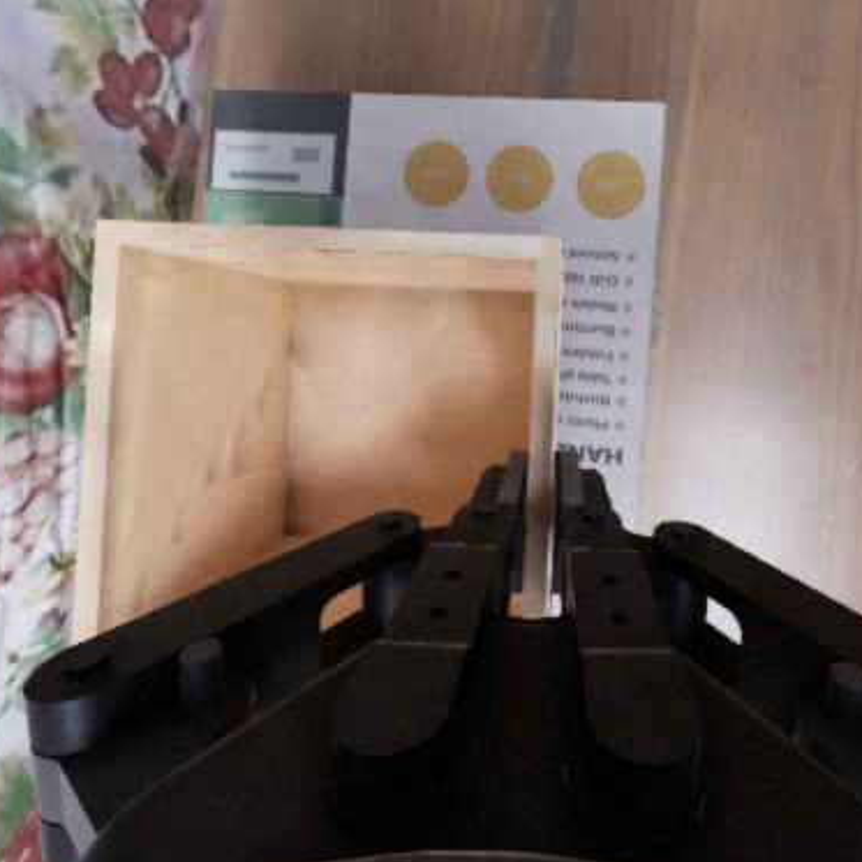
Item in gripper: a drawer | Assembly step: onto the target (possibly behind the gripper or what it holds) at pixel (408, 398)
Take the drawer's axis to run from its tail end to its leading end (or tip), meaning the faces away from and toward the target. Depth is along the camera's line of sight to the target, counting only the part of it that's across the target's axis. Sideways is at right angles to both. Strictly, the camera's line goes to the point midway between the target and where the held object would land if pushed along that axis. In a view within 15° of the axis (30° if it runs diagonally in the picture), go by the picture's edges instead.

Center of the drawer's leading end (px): (417, 423)
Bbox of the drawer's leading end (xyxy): [268, 268, 565, 582]
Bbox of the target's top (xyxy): [166, 87, 667, 739]
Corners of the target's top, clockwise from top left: (211, 87), (667, 101), (622, 739), (166, 676)
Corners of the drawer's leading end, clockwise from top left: (283, 268), (565, 279), (553, 582), (268, 568)

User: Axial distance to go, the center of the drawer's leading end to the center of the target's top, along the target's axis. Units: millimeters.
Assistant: Unclear at this size: probably 10 to 37 mm. A closer look would settle it.
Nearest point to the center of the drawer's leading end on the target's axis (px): (382, 406)
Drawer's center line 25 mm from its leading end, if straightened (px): (392, 434)
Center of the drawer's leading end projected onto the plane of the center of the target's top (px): (438, 414)

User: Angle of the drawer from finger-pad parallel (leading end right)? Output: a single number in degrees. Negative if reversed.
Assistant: 1

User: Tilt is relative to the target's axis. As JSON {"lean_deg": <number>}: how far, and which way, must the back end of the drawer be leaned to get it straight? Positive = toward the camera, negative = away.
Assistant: {"lean_deg": -4}

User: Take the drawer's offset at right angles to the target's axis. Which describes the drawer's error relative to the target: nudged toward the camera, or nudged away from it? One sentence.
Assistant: It's nudged toward the camera.

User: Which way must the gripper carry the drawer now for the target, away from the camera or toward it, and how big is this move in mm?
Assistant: Away from the camera, 11.2 mm.
